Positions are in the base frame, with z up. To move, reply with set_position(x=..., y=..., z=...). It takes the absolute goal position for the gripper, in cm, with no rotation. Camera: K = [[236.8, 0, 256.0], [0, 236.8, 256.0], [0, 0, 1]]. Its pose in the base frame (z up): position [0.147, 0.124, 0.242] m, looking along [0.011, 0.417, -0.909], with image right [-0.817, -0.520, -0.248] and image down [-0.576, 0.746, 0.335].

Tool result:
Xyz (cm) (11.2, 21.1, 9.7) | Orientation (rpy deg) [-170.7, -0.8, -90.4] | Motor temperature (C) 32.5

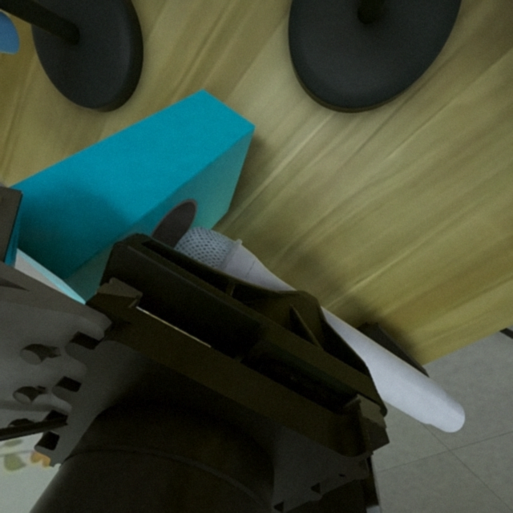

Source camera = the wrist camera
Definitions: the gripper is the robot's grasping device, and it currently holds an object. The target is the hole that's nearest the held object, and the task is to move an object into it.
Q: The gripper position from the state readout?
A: (11.2, 21.1, 9.7)
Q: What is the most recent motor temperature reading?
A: 32.5 C
